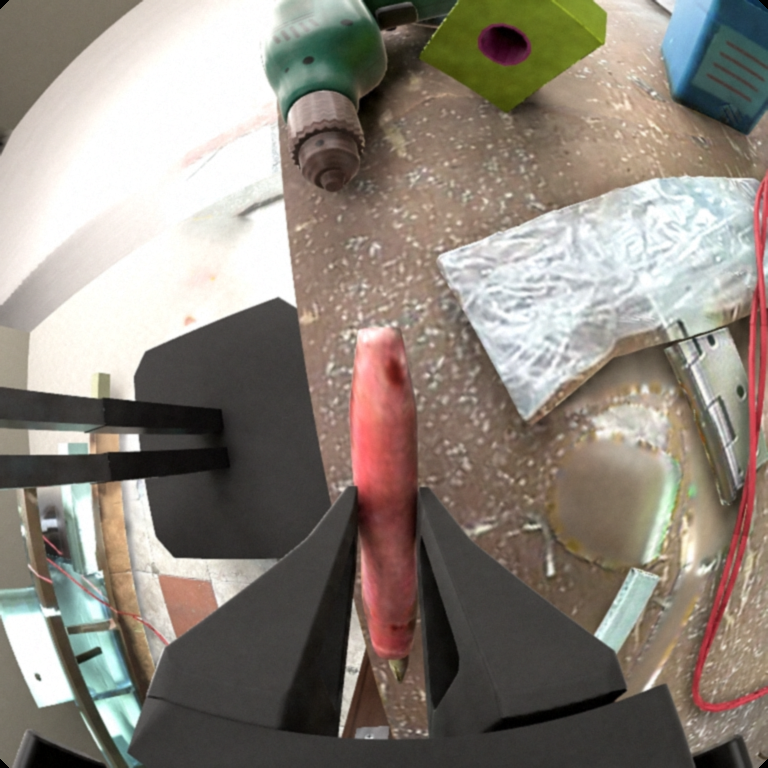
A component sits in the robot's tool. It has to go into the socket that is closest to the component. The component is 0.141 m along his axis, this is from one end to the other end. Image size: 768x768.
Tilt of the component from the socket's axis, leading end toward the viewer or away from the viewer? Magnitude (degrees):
toward, 2°
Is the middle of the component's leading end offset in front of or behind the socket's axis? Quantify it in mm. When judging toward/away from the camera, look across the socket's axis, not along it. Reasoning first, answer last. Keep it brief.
Leading end at [379, 329], socket at [503, 45]
Gap along the axis ≈ 145.0 mm
Pushed straight in, it lands at [503, 45]
Its miss has a component of 0.1 px away from the viewer
Scale that way ≈ 1.6 px/mm
Offset = 0.1 / 1.6 = 0.1 mm
Answer: behind, 0.1 mm
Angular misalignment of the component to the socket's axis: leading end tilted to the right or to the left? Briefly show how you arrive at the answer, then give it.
Leading end at [379, 329]
50 mm back along its center line: [384, 495]
If it were straight, that would be at [316, 486]
The difference has a component of 66.8 px to the right
At about 3.3 px/mm, that's 66.8 / 3.3 = 20.2 mm
Its back end leans asin(20.2 / 50) = 24° that way, so its leading end points to the left
Answer: left
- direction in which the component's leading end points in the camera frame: [-0.03, -1.00, -0.05]
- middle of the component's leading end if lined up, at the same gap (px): [380, 330]
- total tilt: 24°
